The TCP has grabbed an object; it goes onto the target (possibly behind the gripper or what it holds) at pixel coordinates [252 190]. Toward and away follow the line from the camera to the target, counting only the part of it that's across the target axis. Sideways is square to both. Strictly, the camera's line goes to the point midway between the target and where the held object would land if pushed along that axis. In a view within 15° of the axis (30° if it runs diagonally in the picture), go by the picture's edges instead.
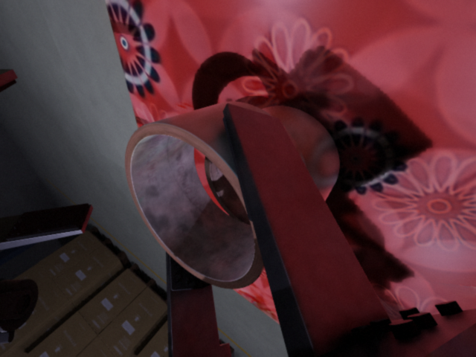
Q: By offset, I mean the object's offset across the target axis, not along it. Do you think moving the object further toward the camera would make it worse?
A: Yes
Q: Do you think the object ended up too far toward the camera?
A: Yes
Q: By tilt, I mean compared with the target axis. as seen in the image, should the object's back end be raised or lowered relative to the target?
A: it should be lowered.
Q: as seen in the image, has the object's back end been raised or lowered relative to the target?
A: it's been raised.
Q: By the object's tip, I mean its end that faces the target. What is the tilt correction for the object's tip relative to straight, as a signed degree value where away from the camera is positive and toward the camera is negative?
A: -6°
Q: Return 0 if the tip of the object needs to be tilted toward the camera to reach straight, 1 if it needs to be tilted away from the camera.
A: 0
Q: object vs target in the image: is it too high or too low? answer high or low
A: high
